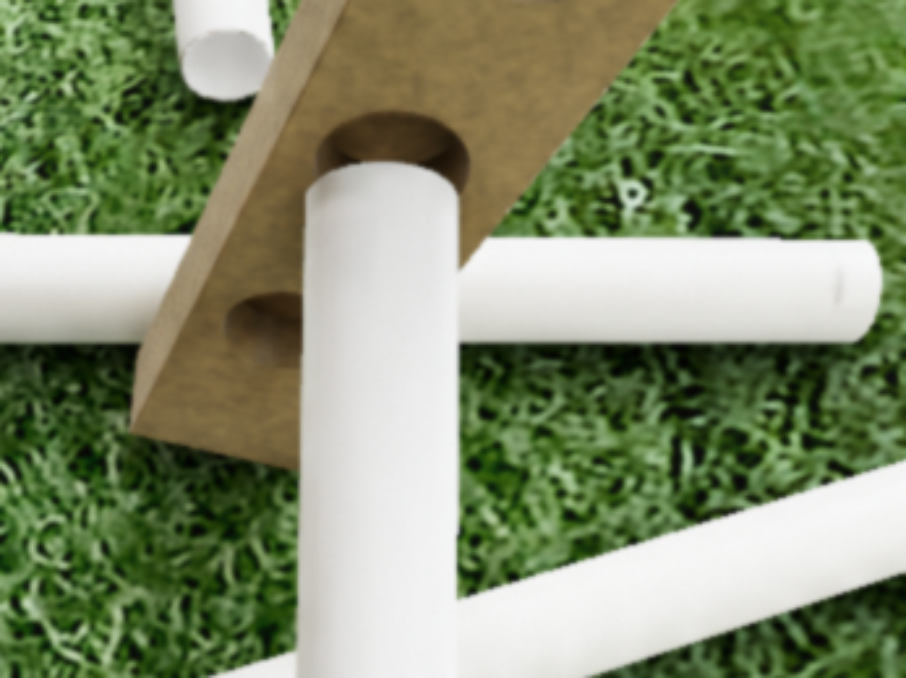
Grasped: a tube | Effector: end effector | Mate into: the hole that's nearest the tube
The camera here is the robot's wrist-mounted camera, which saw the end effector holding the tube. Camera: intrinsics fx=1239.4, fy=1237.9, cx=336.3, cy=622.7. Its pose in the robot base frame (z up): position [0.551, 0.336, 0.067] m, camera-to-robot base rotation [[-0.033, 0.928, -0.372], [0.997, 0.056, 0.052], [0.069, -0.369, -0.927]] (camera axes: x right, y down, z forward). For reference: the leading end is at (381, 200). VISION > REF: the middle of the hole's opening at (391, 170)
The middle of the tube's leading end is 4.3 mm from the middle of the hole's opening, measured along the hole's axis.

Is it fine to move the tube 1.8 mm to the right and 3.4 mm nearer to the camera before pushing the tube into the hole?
Not yet. Swing the tube's tail end 14° nearer to the camera, pivoting on its leading end. Then make that move, and guide it straight in.
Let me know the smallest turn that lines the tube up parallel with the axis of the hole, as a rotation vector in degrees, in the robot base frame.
[0, -13, -2]
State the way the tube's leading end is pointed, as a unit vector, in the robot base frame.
[-0.97, -0.03, 0.23]
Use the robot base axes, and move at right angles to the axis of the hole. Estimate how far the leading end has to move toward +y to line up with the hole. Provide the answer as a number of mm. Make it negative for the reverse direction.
1.5
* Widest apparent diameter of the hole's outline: 157 px
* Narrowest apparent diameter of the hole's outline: 112 px
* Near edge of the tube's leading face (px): (382, 161)
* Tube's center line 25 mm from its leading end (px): (380, 322)
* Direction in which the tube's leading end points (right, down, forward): [0.02, -0.99, 0.14]
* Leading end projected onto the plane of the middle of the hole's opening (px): (382, 182)
